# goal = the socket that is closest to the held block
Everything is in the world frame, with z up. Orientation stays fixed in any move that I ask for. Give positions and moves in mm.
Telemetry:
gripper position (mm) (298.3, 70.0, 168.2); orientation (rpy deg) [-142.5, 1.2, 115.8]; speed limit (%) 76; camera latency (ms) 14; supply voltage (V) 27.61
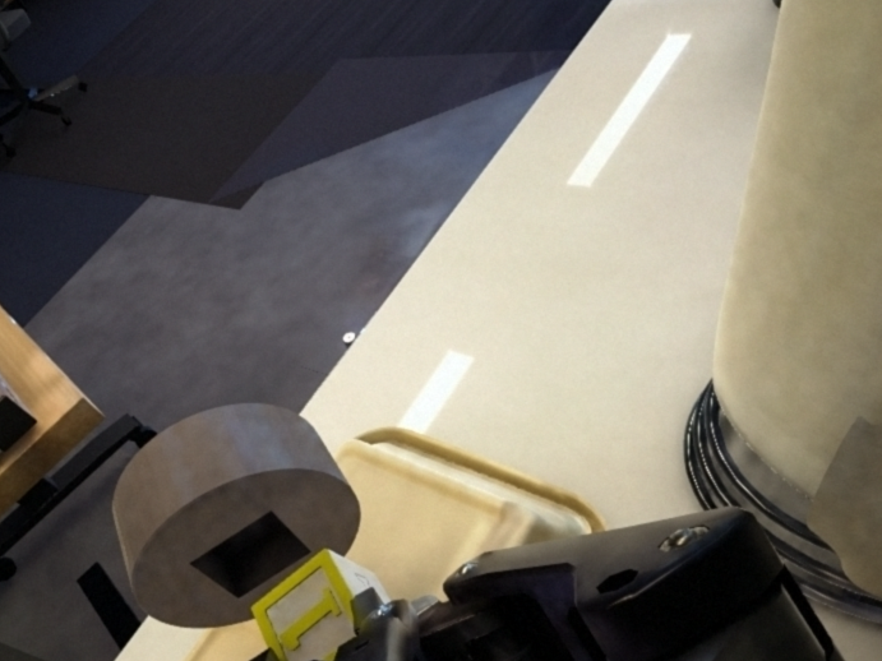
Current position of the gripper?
(298.3, 70.0, 168.2)
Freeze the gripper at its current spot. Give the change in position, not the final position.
(0.0, 0.0, 0.0)
